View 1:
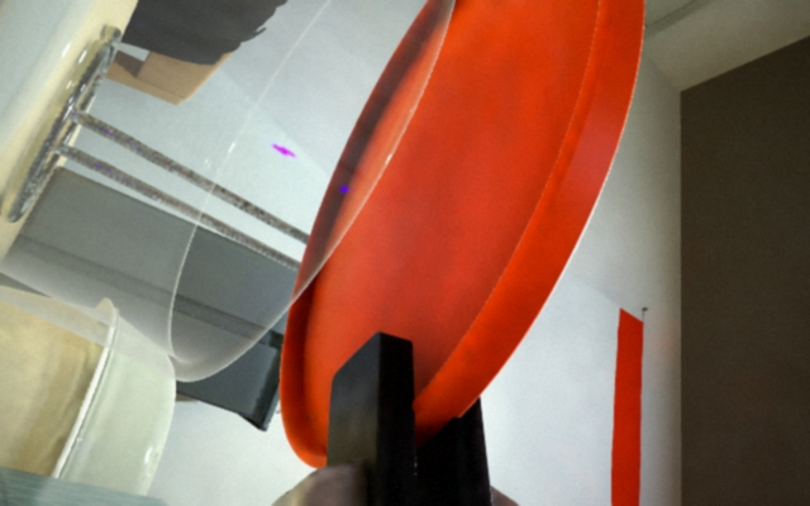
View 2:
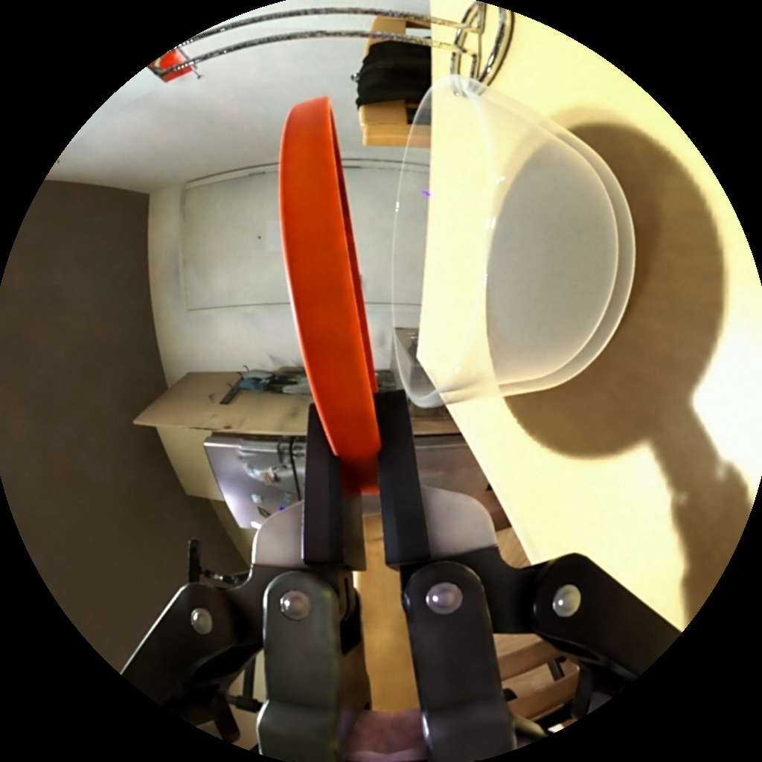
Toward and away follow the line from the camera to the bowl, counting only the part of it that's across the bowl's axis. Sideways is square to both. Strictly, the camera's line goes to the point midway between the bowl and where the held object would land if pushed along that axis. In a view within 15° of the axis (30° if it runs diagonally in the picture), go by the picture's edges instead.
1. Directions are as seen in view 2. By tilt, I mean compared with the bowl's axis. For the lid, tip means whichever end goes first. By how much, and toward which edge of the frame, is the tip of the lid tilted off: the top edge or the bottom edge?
11° toward the top edge

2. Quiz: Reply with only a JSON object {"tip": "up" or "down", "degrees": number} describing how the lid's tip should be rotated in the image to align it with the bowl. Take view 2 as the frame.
{"tip": "down", "degrees": 11}

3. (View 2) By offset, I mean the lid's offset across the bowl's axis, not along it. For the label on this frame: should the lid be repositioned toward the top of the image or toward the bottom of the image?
Top
